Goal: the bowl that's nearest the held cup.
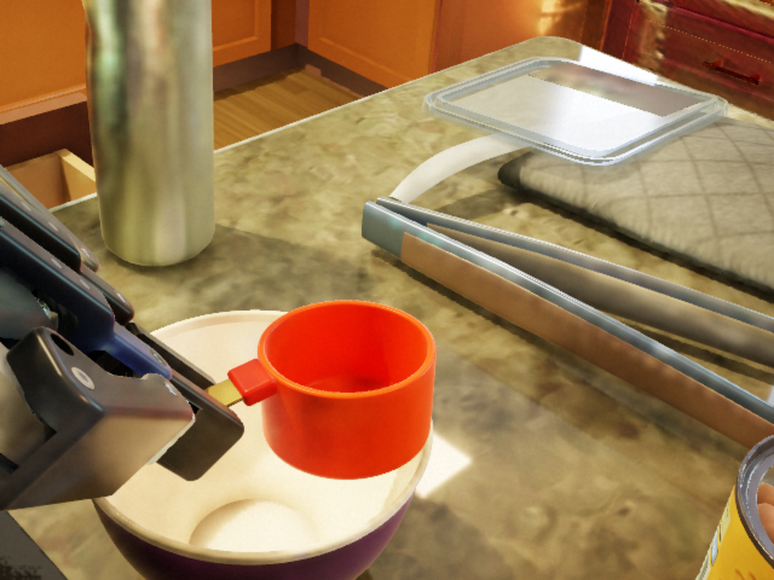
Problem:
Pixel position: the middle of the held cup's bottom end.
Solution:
[346, 430]
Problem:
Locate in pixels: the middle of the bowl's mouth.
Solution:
[256, 416]
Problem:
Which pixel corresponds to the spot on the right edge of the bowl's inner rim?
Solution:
[426, 422]
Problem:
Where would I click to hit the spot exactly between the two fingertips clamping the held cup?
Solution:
[208, 429]
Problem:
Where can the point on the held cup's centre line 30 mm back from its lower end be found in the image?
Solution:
[347, 350]
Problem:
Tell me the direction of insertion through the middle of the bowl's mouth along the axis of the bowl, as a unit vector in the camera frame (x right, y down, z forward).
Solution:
[-0.08, 0.81, 0.58]
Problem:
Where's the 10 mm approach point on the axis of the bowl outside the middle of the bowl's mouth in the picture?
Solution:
[256, 392]
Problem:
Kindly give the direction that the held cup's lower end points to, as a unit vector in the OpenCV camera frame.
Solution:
[-0.02, 0.87, 0.50]
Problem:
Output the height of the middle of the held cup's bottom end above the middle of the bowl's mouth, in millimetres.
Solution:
4.4 mm
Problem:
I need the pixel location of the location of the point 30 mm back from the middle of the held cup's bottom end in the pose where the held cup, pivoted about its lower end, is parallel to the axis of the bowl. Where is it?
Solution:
[352, 356]
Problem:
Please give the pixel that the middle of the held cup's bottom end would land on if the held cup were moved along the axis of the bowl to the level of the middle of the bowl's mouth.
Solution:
[345, 441]
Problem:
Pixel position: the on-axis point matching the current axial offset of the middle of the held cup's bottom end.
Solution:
[256, 405]
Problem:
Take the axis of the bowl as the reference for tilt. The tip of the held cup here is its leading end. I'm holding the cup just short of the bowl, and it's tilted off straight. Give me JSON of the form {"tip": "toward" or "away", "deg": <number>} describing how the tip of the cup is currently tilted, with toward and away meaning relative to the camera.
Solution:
{"tip": "toward", "deg": 6}
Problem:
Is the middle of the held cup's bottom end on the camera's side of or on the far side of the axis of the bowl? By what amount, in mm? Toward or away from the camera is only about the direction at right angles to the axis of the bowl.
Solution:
camera's side, 10.0 mm
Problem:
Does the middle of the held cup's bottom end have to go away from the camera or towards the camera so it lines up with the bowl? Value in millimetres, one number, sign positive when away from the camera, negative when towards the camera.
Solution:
10.0
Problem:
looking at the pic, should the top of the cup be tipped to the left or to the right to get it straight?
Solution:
right
